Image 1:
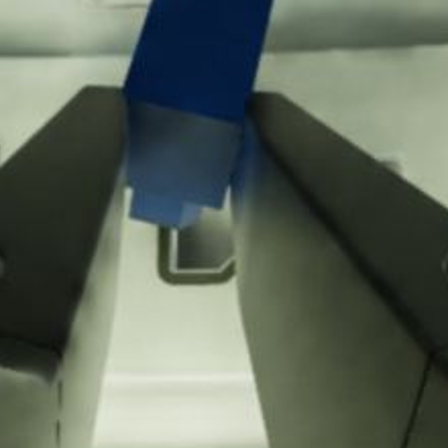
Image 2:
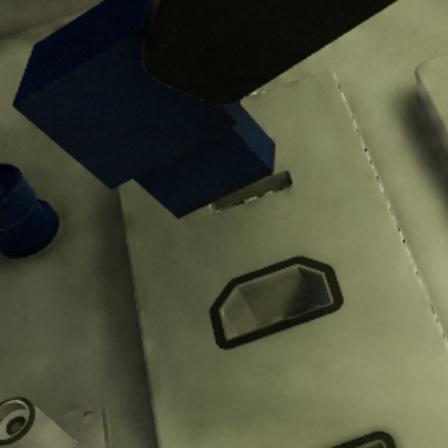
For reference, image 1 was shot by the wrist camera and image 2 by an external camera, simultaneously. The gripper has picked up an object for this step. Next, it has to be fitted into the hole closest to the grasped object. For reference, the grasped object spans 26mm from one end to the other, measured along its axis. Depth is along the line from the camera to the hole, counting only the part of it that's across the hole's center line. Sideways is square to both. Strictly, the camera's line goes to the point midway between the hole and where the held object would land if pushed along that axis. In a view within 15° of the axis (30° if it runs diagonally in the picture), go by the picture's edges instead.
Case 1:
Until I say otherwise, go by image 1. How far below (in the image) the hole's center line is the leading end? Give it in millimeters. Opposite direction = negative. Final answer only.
2.2
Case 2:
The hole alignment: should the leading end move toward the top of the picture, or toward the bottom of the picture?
up
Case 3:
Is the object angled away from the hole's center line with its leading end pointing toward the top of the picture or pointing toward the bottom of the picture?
down
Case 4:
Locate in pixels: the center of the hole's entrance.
(208,207)
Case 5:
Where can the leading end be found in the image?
(179,168)
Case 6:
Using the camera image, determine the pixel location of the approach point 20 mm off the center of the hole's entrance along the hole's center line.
(207,174)
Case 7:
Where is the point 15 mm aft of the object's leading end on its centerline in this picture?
(193,94)
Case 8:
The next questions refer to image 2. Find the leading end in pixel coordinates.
(226,176)
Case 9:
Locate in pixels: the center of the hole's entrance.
(273,297)
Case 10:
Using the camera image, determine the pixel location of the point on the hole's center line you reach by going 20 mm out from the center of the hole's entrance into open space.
(236,224)
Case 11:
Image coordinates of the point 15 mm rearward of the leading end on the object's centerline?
(152,102)
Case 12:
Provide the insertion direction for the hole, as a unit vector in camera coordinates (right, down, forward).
[0.17, 0.53, 0.83]
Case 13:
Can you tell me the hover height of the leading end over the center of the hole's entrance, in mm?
32.9
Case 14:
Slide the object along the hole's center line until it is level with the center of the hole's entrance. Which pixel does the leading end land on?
(289,307)
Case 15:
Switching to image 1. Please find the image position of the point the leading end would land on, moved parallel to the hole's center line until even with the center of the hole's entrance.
(186,222)
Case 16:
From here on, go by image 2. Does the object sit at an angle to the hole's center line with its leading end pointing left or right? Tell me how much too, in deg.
17° right
